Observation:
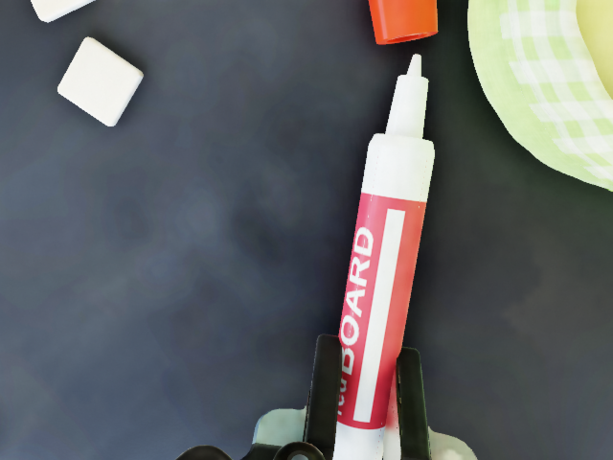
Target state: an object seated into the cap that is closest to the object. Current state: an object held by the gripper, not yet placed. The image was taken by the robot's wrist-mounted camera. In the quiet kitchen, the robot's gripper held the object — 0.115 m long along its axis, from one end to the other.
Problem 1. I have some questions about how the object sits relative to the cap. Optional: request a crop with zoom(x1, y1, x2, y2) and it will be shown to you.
zoom(350, 30, 520, 200)
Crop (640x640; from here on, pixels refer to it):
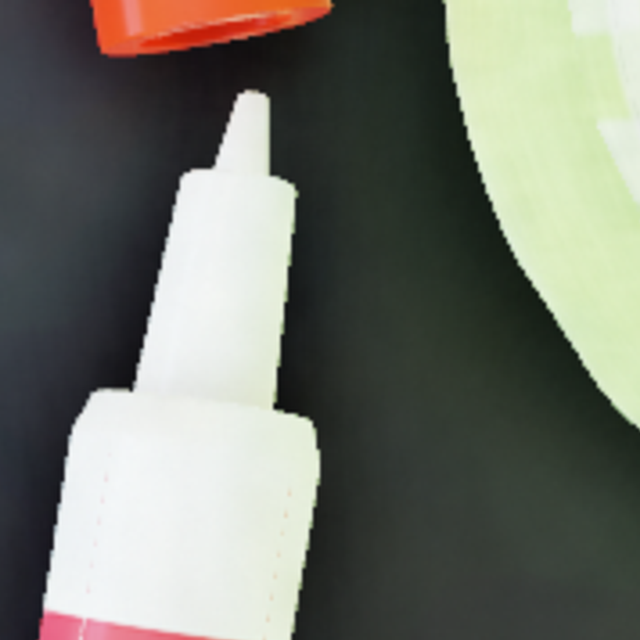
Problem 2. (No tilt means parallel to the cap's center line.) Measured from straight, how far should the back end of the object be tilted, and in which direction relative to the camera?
9°, away from the camera
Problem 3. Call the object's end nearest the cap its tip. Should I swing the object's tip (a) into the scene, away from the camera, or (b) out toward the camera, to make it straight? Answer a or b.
b
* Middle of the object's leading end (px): x=253, y=93
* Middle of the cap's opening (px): x=214, y=32
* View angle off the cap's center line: 84°
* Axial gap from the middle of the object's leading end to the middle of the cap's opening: 5 mm
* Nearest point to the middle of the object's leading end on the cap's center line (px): x=222, y=99
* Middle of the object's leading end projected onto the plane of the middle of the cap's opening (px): x=246, y=26
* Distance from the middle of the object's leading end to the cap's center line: 2 mm
